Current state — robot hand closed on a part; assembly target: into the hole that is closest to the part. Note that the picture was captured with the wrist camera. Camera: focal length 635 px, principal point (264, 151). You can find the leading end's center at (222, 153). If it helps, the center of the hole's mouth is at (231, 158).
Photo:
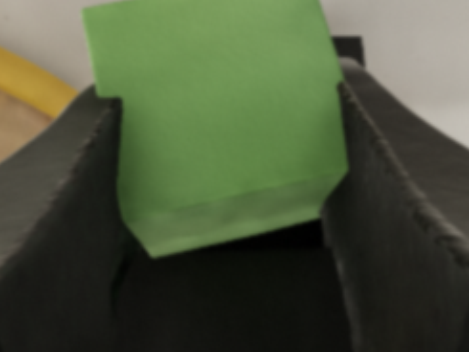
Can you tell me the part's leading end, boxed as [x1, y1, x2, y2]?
[116, 55, 334, 262]
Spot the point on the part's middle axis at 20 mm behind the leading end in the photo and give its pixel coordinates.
(219, 116)
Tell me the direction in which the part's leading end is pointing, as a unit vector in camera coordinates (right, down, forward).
[-0.04, 0.30, 0.95]
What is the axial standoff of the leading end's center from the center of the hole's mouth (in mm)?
2
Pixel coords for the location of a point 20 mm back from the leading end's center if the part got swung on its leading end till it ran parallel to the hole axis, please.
(221, 106)
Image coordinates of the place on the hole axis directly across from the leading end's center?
(231, 154)
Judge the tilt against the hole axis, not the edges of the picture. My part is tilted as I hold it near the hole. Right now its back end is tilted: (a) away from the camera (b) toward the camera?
b
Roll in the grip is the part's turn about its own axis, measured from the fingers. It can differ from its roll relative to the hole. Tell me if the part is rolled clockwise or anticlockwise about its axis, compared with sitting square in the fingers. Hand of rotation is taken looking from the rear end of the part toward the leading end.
anticlockwise
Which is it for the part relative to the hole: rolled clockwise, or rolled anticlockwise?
anticlockwise
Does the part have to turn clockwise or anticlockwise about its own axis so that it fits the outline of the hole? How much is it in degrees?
13 degrees clockwise
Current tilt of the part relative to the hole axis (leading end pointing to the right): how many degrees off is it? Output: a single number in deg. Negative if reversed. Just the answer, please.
1
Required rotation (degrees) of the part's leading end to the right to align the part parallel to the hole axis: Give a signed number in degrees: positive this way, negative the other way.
-1
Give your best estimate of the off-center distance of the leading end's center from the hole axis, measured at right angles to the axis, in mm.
2
